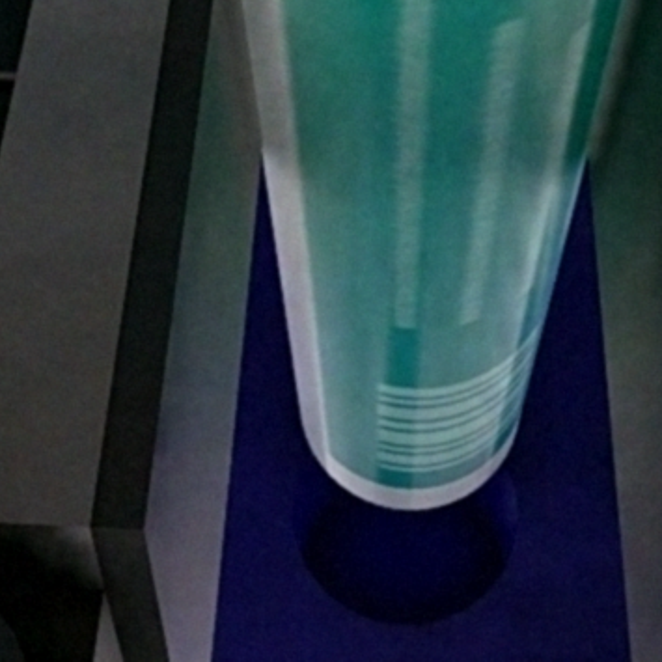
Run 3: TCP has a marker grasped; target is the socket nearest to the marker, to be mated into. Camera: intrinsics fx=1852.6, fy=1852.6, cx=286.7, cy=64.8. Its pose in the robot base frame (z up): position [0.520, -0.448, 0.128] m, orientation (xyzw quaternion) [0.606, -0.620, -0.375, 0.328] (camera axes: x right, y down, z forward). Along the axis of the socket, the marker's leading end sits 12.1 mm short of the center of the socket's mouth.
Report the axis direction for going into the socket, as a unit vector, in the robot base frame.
[-1.00, 0.00, 0.00]
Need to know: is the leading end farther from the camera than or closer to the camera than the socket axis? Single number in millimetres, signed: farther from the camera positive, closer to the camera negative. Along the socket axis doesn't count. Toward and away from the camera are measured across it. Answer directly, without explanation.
+4.9
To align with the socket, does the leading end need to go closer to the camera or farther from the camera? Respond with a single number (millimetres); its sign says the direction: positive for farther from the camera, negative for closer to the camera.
-4.9
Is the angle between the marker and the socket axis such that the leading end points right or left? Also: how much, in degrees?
0°
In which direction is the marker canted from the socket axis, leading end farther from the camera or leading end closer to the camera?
Farther
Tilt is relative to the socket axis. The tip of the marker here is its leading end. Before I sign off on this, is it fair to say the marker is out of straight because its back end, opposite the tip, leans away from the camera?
No
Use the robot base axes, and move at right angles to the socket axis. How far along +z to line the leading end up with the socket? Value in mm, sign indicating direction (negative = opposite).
+4.9
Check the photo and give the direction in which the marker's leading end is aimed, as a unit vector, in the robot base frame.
[-1.00, 0.01, -0.09]
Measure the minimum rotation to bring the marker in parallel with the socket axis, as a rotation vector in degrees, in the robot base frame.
[0, 5, 0]
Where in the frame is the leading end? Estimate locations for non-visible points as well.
[409, 401]
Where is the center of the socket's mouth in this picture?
[404, 510]
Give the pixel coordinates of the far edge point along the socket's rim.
[406, 402]
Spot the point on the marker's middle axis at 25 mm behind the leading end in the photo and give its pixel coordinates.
[414, 301]
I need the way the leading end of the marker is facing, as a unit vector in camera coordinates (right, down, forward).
[0.05, 0.43, 0.90]
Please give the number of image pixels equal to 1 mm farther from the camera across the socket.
12.0
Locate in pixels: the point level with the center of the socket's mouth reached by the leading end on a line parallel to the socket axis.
[408, 451]
